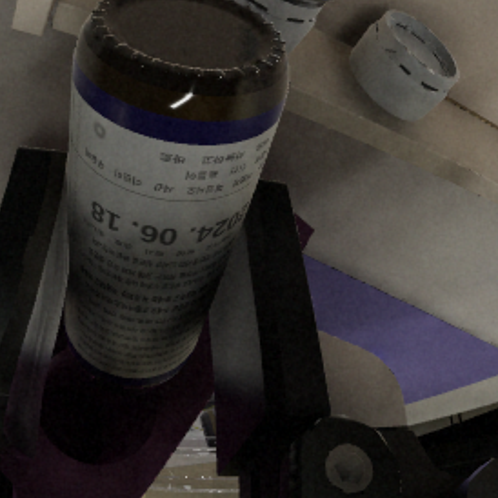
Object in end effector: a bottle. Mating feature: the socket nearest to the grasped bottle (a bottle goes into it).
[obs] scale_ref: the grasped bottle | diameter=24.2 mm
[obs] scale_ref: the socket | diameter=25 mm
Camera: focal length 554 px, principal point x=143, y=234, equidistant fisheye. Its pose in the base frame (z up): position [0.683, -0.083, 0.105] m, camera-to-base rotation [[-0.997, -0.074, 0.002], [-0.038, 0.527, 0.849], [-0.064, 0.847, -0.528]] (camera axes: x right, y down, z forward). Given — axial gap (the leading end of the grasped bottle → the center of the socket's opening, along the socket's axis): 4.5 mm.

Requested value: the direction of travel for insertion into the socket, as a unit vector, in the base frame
[0.31, 0.95, 0.00]

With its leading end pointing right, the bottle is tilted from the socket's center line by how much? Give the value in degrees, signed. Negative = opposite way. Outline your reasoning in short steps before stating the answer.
Leading end at x=125, y=354
50 mm back along its center line: x=163, y=163
If it were straight, that would be at x=253, y=232
The difference has a component of 80.7 px left
At about 7.37 px/mm, that's 80.7 / 7.37 = 10.9 mm
Its back end leans asin(10.9 / 50) = 13° that way, so its leading end points right
Answer: 13

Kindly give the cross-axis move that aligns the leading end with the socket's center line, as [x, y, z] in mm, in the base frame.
[3.4, -1.1, 9.5]

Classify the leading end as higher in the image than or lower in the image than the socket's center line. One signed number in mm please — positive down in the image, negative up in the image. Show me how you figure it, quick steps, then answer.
Leading end at x=125, y=354, socket at x=97, y=402
Gap along the axis ≈ 4.5 mm
Pushed straight in, it lands at x=118, y=360
Its miss has a component of 43.7 px up in the image
Scale that way ≈ 4.75 px/mm
Offset = 43.7 / 4.75 = 9.2 mm
Answer: -9.2

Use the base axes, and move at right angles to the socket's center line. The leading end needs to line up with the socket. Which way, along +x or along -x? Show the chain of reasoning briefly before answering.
Move right ≈ -4.2 mm, along [-0.95, 0.31, -0.07]
Move down in the image ≈ 9.2 mm, along [-0.06, 0.02, 1.00]
x: -4.2 × -0.95 + 9.2 × -0.06 = 3.4 mm
Answer: +x

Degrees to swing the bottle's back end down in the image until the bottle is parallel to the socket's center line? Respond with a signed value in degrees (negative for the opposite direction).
11

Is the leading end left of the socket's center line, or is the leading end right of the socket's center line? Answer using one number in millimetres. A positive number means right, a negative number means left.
4.2

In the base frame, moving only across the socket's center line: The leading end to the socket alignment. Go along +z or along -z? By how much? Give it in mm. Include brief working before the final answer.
Move right ≈ -4.2 mm, along [-0.95, 0.31, -0.07]
Move down in the image ≈ 9.2 mm, along [-0.06, 0.02, 1.00]
z: -4.2 × -0.07 + 9.2 × 1.0 = 9.5 mm
Answer: +z, 9.5 mm

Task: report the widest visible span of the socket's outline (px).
126 px

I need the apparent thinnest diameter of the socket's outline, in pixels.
117 px

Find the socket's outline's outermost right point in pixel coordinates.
x=157, y=407

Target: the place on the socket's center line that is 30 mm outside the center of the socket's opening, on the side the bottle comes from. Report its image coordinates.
x=151, y=359

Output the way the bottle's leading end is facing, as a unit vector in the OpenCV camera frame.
[-0.12, 0.66, 0.75]
